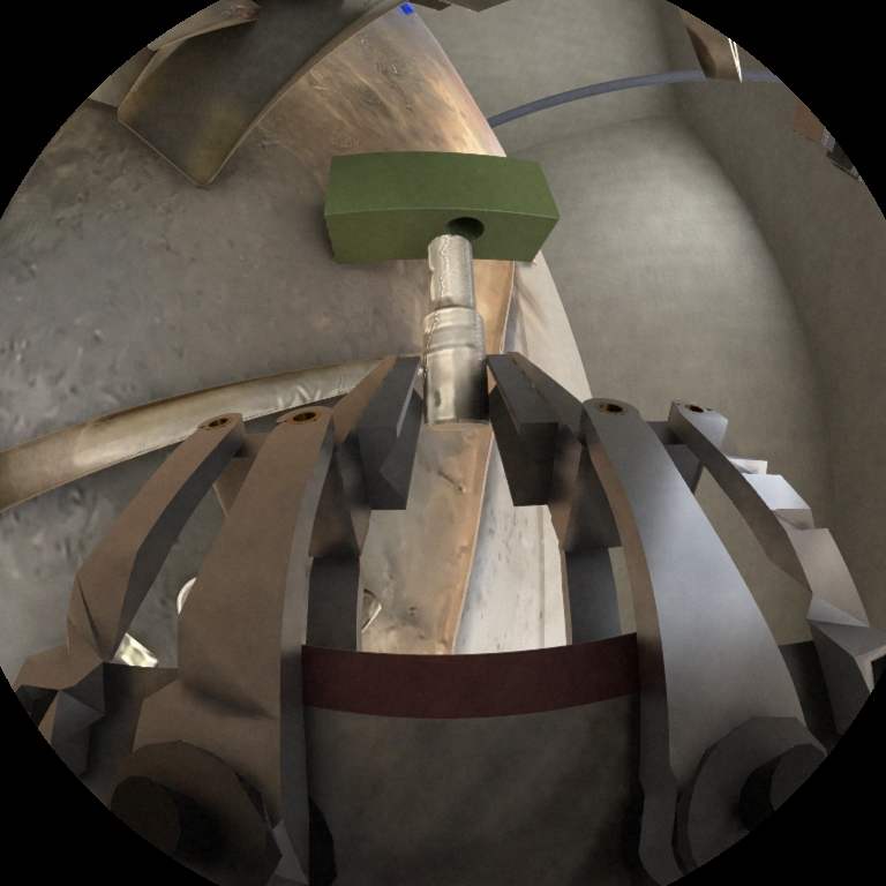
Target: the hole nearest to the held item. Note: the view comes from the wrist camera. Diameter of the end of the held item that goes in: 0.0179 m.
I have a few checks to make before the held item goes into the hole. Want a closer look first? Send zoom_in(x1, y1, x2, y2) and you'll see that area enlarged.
zoom_in(280, 120, 580, 420)
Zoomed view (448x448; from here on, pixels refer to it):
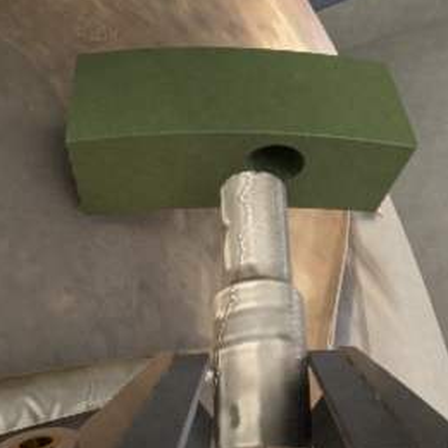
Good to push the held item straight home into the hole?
Not yet. Swing the held item's rear end 4° right, pivoting on its leading end. Shift the held item 7.1 mm right and 10.5 mm to the far side. Then slide it straight in.
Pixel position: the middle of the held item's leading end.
[252, 190]
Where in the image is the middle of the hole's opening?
[273, 164]
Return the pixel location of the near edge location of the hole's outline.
[271, 144]
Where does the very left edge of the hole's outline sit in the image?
[242, 168]
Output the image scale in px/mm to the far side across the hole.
2.0
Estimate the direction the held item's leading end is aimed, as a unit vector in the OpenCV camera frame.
[-0.03, -1.00, 0.09]
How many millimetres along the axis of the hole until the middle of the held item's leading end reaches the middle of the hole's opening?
17.3 mm
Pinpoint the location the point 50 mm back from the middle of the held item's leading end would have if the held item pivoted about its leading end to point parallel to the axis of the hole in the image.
[273, 355]
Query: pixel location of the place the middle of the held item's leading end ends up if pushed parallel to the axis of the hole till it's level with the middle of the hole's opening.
[246, 146]
